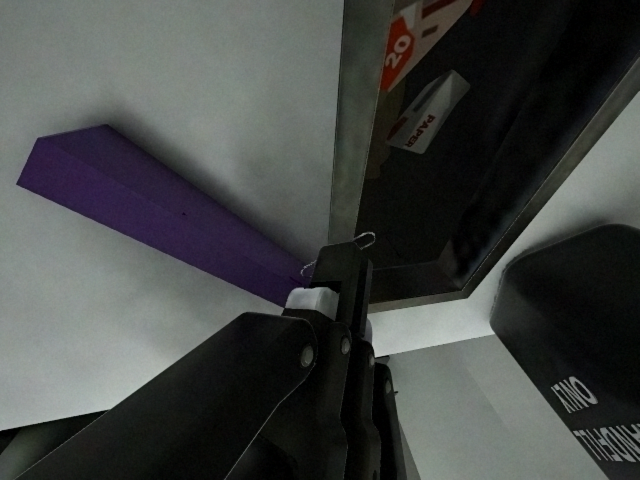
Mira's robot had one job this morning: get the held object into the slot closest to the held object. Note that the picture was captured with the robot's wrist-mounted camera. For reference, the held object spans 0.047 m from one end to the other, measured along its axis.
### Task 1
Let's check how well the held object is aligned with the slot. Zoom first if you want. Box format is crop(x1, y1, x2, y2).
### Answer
crop(260, 230, 360, 330)
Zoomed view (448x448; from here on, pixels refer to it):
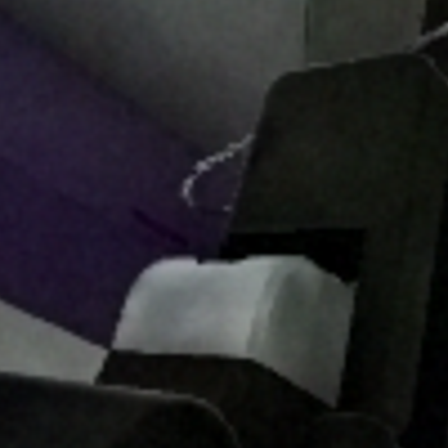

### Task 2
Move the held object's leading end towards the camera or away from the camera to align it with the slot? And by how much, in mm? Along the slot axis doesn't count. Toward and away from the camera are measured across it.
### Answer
Away, 2 mm

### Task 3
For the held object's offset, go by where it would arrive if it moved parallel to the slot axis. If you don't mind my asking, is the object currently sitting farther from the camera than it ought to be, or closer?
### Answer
closer

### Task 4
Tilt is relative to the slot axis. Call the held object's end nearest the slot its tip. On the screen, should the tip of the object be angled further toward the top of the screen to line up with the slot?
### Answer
No

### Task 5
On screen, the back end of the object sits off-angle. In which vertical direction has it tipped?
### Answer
Down

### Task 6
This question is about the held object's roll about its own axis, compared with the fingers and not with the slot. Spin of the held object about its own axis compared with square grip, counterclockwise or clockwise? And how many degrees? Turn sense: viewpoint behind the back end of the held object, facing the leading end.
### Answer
Clockwise, 5°

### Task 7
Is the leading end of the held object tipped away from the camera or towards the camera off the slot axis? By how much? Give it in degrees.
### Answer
Towards, 1°
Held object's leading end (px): (189, 206)
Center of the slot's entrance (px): (162, 230)
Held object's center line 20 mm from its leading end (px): (319, 135)
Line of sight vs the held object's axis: 64°
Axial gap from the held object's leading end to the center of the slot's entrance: 6 mm
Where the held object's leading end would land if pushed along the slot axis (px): (153, 231)
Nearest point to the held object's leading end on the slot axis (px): (198, 205)
